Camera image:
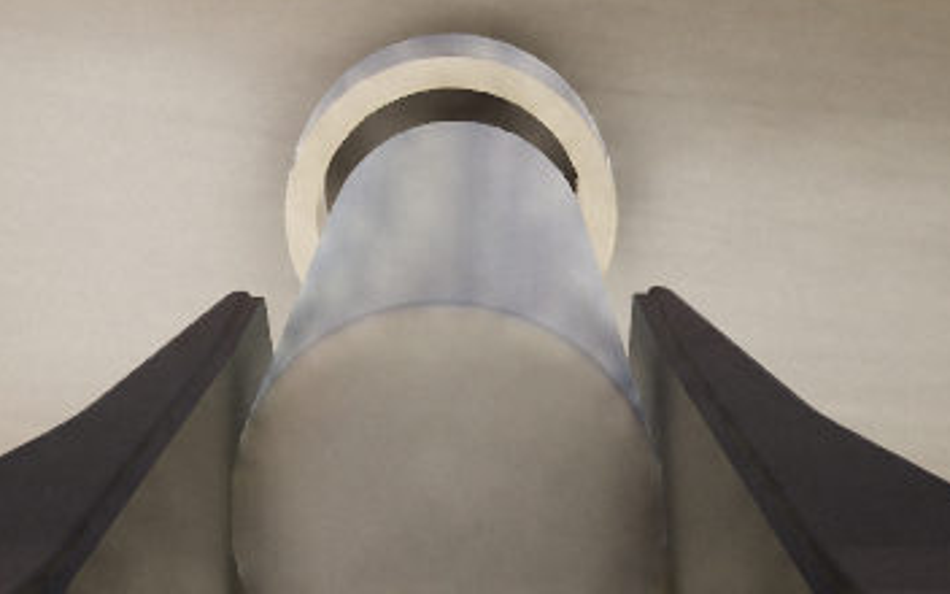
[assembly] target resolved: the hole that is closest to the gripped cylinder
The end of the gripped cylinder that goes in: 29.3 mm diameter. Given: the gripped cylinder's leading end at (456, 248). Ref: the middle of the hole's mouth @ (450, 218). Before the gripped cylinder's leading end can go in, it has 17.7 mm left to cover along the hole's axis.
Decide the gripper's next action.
Tilt the gripped cylinder's tail end 5° further from the camera, pivoting on its leading end. Move the gripped cylinder 1.7 mm further from the camera. Then guide it straight in.
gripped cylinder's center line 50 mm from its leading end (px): (453, 367)
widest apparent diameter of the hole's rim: 268 px
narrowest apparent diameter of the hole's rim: 254 px
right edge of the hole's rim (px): (585, 215)
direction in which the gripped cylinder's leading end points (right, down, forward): [0.09, -0.11, 0.99]
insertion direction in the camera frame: [0.07, -0.20, 0.98]
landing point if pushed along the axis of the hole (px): (455, 205)
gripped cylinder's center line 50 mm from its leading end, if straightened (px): (461, 418)
